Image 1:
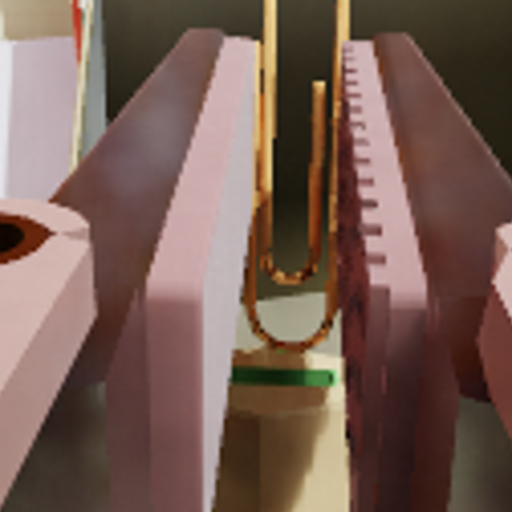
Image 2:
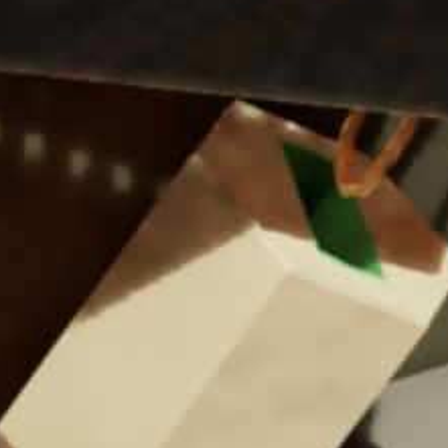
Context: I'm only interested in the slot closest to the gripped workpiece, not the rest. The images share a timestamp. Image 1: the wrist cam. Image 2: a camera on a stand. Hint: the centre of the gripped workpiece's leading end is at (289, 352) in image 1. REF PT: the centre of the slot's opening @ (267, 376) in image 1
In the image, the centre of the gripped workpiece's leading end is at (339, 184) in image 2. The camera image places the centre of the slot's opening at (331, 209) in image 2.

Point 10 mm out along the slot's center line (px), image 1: (268, 291)
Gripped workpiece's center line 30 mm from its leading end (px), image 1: (296, 86)
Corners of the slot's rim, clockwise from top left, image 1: (203, 365), (334, 370), (335, 386), (197, 382)
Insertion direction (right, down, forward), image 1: [-0.01, 0.99, 0.13]
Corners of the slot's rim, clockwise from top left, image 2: (280, 139), (343, 165), (384, 279), (320, 253)
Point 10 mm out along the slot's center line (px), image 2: (400, 115)
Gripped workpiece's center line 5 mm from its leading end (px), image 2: (371, 136)
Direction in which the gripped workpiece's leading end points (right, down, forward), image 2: [-0.48, 0.76, 0.44]
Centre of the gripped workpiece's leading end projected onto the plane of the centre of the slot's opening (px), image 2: (315, 218)
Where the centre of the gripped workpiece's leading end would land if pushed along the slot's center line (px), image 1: (288, 382)

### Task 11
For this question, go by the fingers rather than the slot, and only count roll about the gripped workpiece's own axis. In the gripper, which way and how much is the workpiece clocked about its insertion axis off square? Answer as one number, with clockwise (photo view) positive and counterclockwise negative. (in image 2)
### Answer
5.1°

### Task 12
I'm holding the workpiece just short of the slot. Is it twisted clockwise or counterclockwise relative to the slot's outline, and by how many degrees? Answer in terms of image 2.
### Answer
Clockwise, 3.9 degrees.

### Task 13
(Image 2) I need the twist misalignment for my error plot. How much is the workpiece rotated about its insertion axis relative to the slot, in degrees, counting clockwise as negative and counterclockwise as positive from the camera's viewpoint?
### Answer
-3.9°

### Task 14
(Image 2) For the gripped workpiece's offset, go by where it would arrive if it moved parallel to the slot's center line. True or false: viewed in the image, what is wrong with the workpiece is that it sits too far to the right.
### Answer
False

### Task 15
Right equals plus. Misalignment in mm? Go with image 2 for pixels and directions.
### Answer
-1 mm

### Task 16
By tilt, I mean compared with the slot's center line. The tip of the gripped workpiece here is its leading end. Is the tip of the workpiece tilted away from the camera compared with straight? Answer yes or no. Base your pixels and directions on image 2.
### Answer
yes

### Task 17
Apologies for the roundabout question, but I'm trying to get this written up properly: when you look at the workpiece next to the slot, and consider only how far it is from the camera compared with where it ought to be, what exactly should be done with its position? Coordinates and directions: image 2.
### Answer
Move it farther from the camera

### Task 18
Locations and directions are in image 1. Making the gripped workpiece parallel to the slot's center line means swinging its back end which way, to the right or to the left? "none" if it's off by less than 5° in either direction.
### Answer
none

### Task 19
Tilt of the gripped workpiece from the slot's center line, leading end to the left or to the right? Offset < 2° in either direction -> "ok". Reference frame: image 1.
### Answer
ok

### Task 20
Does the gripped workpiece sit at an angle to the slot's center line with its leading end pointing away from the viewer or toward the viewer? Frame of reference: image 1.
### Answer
Away

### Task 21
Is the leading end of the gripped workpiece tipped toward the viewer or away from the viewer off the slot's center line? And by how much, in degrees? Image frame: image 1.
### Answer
Away, 3.4°
